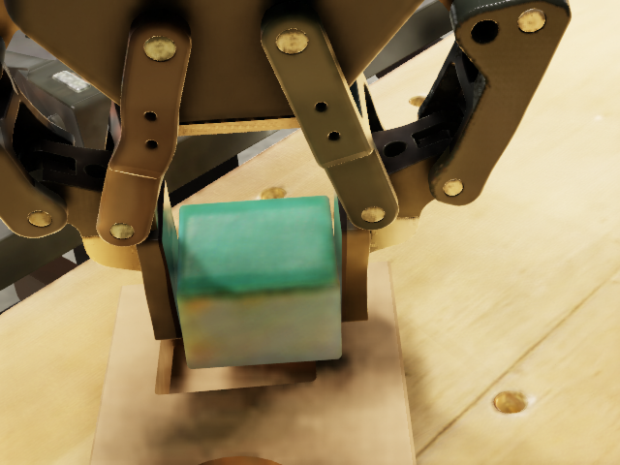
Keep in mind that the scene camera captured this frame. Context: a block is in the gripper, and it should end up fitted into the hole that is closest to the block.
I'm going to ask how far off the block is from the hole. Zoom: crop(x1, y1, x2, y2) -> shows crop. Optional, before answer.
crop(60, 100, 420, 460)
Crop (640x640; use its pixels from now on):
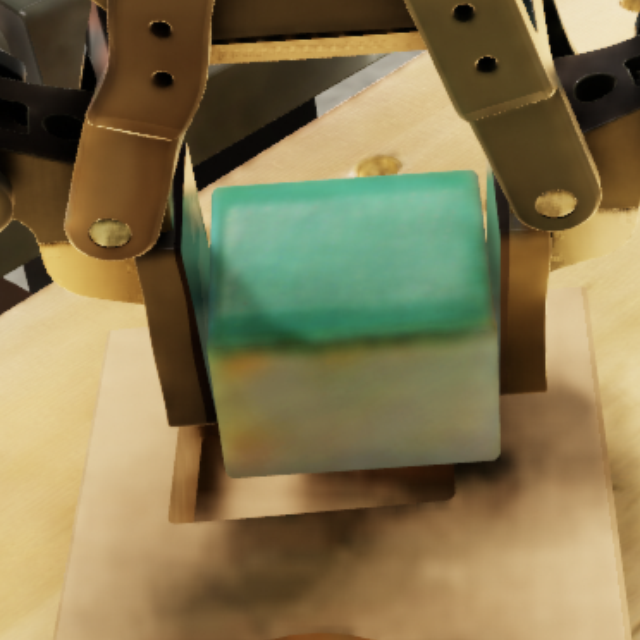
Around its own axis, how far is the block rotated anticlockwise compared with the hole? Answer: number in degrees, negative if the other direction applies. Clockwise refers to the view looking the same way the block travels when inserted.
+2
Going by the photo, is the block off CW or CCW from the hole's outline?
It's off 2° CCW.
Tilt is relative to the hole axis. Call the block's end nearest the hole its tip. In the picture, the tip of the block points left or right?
left
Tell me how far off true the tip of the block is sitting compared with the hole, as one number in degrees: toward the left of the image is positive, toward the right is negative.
3°
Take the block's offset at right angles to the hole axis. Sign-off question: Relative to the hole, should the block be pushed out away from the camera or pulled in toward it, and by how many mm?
In toward the camera, 2 mm
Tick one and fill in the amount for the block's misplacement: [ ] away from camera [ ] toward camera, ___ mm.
Away from camera, 2 mm
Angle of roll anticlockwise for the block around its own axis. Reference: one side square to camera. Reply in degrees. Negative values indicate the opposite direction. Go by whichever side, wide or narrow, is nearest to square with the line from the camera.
-2
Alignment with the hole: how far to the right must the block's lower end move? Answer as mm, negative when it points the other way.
-8
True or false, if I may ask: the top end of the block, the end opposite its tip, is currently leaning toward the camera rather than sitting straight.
True
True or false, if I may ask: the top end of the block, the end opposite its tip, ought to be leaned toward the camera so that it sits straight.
False
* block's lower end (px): [359, 385]
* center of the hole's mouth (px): [314, 426]
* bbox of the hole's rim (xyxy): [165, 335, 455, 525]
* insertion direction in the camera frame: [0.10, 0.82, 0.56]
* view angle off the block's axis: 47°
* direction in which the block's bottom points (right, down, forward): [0.04, 0.78, 0.63]
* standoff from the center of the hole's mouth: 5 mm
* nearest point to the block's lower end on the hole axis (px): [309, 402]
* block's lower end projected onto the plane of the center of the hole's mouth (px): [363, 409]
